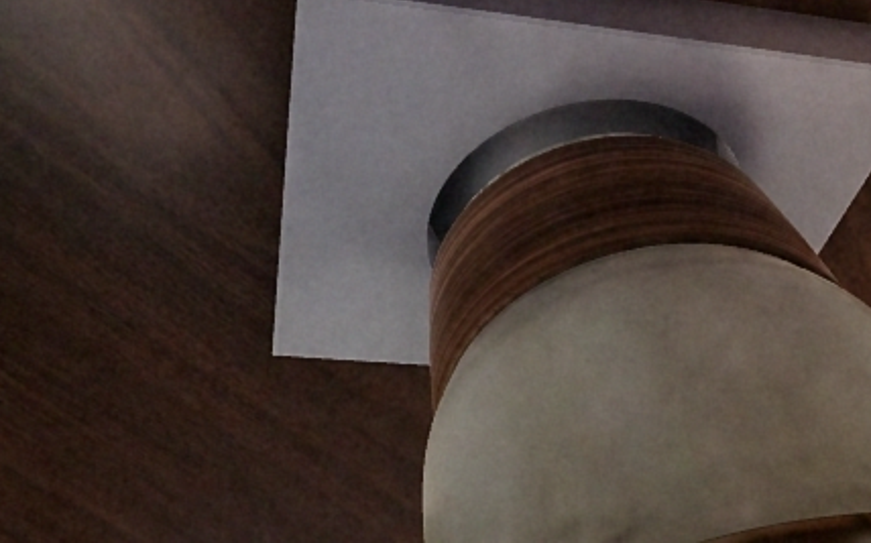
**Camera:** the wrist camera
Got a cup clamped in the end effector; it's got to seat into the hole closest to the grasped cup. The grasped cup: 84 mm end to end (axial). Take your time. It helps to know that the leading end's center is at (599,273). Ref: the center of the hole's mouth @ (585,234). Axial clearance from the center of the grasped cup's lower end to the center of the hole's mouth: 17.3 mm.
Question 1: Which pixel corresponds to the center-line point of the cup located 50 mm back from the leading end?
(682,494)
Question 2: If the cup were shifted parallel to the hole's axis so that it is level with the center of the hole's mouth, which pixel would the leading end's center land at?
(580,216)
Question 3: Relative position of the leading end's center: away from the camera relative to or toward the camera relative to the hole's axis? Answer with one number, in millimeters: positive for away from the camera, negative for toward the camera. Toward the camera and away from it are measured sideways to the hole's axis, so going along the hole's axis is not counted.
-5.7
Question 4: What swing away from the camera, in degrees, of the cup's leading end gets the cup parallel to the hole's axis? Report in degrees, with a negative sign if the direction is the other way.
-8.2
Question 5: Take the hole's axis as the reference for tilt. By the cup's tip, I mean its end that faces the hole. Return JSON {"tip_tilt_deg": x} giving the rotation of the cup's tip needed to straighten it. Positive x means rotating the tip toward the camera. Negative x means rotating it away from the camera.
{"tip_tilt_deg": 8.2}
